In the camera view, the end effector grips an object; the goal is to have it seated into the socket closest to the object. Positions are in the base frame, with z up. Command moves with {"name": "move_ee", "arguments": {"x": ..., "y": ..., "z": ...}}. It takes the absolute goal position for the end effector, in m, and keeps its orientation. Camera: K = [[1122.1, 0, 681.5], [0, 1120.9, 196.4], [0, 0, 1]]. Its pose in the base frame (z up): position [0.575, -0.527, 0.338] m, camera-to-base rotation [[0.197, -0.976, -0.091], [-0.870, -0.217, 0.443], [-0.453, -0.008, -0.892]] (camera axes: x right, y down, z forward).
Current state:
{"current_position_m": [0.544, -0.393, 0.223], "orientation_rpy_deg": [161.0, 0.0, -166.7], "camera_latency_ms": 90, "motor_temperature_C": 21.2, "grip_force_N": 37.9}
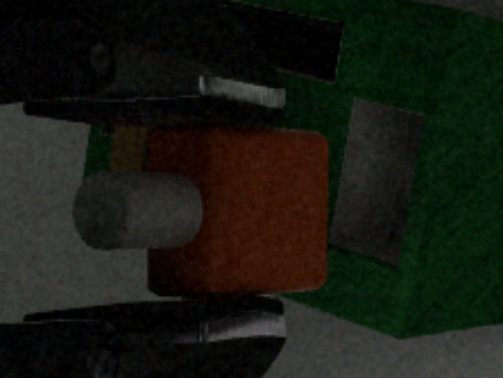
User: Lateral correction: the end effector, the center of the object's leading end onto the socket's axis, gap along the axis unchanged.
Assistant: {"name": "move_ee", "arguments": {"x": 0.548, "y": -0.389, "z": 0.223}}
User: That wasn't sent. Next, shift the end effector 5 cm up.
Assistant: {"name": "move_ee", "arguments": {"x": 0.544, "y": -0.393, "z": 0.273}}
